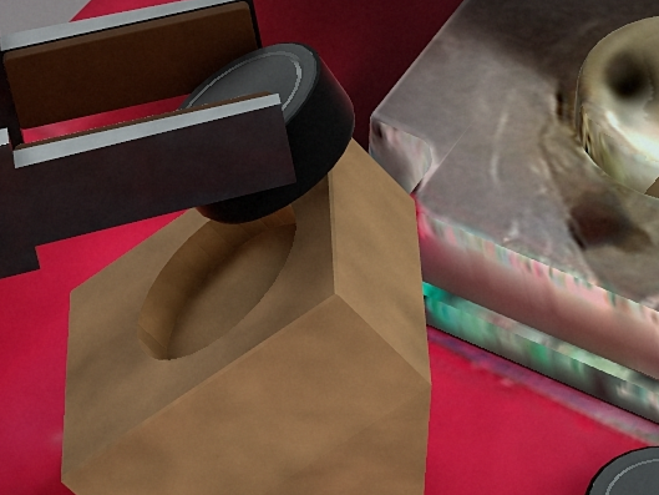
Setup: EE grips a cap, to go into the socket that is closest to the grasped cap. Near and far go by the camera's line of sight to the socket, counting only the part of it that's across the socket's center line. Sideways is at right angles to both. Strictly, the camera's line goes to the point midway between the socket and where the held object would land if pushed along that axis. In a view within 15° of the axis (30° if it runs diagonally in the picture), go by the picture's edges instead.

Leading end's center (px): (277, 160)
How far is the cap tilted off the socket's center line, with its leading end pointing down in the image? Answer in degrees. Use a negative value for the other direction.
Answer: 8
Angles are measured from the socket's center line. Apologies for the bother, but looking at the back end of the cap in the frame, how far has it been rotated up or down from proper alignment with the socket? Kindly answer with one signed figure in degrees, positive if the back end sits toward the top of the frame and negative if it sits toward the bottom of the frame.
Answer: +8°
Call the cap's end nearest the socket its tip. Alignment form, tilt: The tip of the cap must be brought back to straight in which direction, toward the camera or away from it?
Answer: The tip must be brought back 2° toward the camera.
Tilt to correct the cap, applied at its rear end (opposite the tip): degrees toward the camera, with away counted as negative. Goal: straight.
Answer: -2°
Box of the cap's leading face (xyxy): [199, 95, 357, 226]
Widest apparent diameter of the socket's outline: 207 px
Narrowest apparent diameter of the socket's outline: 95 px
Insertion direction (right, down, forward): [0.63, 0.61, 0.47]
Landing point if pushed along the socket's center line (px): (312, 195)
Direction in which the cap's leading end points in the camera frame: [0.52, 0.70, 0.49]
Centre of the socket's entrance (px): (215, 276)
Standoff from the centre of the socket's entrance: 10.1 mm
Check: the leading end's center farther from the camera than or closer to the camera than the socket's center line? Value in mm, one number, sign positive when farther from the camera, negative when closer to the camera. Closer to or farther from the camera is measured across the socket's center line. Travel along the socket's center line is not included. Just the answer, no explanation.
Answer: -5.2
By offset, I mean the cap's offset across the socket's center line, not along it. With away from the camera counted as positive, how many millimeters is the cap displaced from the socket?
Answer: -5.2 mm
